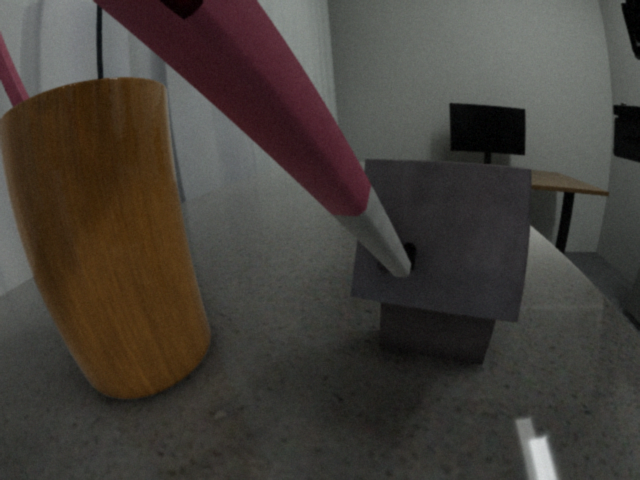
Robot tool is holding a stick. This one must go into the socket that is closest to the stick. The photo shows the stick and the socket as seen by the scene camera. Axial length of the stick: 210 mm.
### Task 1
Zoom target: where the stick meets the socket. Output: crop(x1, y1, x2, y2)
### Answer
crop(370, 210, 500, 340)
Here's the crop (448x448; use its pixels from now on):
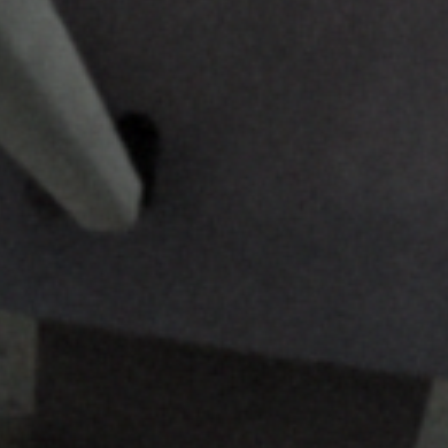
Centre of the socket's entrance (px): (91, 164)
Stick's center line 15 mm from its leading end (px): (68, 143)
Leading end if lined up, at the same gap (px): (59, 165)
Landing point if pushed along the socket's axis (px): (135, 196)
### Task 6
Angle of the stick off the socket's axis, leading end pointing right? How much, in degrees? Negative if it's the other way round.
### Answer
-1
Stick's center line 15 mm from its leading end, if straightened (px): (61, 214)
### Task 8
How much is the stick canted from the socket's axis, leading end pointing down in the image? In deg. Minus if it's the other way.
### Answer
16
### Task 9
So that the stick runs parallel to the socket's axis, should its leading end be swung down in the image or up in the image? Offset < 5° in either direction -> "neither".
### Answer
Up
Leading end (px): (110, 202)
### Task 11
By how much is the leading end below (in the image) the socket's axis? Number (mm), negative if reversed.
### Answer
3
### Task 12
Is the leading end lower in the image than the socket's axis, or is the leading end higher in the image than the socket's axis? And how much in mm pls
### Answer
3 mm lower
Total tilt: 16°
